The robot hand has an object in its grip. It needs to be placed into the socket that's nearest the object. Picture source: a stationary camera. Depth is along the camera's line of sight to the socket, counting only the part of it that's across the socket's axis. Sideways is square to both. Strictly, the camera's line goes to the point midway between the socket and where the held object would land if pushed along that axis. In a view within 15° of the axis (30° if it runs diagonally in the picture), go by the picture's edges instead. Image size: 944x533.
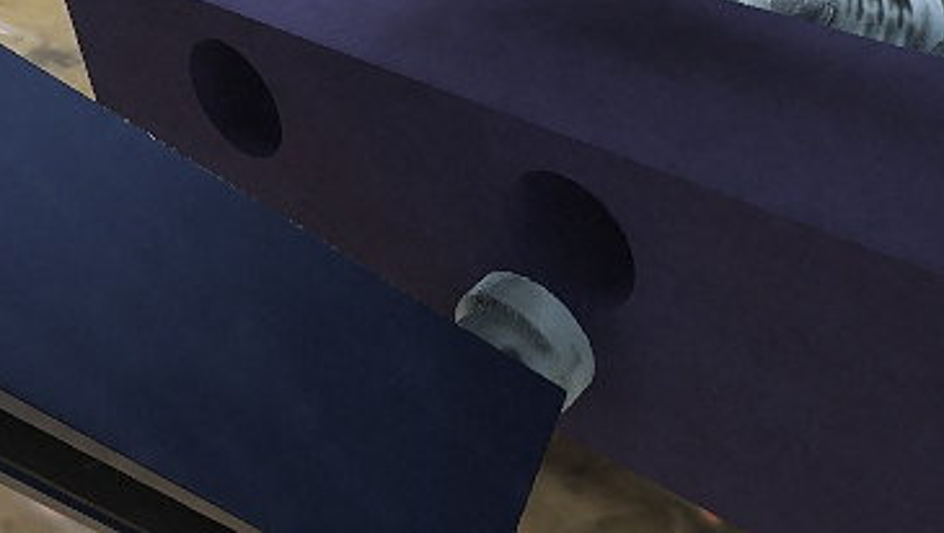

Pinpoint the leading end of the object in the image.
[537, 329]
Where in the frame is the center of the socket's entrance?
[567, 242]
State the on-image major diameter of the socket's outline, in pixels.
166 px
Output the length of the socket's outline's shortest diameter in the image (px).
98 px
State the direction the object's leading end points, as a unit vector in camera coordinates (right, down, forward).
[0.60, -0.51, 0.62]
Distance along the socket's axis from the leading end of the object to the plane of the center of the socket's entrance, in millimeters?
3.0 mm
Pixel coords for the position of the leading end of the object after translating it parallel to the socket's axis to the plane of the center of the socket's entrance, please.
[553, 314]
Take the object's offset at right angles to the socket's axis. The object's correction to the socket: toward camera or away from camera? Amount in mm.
Toward camera, 11.8 mm.
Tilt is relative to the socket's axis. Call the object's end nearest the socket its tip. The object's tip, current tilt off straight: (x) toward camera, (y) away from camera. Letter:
x
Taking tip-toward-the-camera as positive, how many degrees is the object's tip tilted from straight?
4 degrees
